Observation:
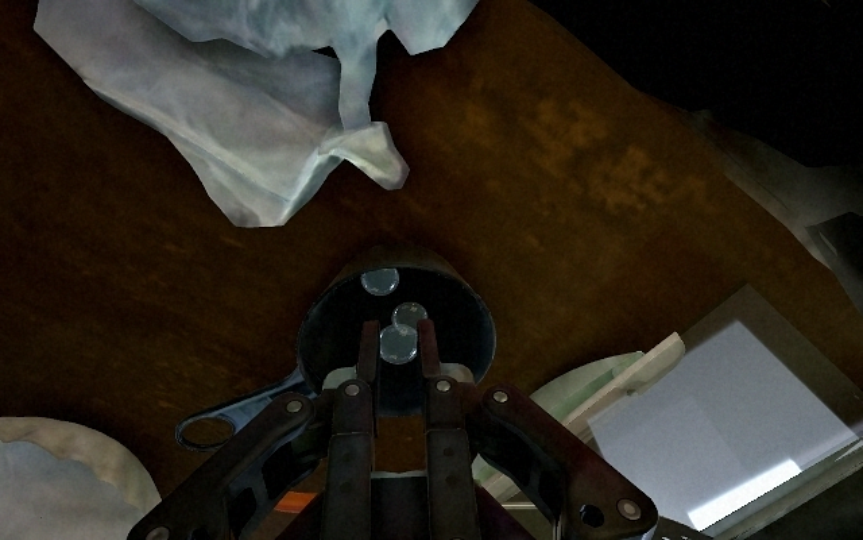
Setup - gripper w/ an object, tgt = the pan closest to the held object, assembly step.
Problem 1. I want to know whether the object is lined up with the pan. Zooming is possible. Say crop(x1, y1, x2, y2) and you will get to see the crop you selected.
crop(220, 130, 600, 510)
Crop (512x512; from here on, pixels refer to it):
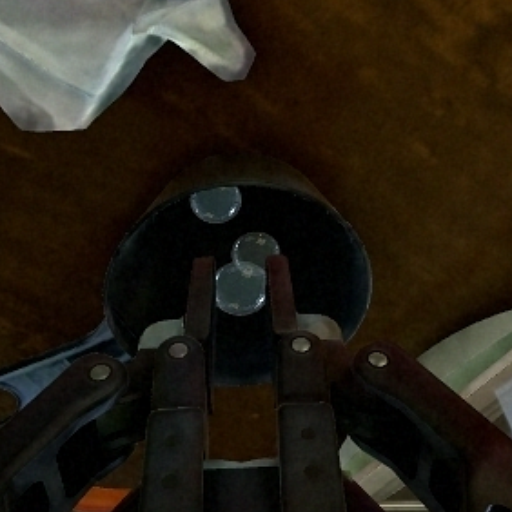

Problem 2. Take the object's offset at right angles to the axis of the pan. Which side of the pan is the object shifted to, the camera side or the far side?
The camera side, 10.1 mm.

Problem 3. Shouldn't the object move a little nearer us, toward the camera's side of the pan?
No

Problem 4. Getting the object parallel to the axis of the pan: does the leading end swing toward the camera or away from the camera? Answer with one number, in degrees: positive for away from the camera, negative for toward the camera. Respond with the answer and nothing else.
-2

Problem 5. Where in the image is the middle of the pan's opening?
(238,294)

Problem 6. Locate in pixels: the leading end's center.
(240,282)

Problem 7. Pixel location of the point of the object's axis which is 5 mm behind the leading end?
(240,291)

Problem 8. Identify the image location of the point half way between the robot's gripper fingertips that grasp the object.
(240,280)

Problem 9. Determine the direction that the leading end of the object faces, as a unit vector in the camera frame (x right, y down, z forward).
[-0.07, -0.46, 0.88]

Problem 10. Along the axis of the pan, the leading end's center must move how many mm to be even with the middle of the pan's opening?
6.0 mm

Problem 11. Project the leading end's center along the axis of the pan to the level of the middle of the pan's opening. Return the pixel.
(240,270)

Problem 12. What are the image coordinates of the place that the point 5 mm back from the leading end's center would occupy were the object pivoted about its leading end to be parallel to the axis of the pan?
(240,291)

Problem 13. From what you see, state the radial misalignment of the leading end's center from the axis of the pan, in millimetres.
10.1 mm
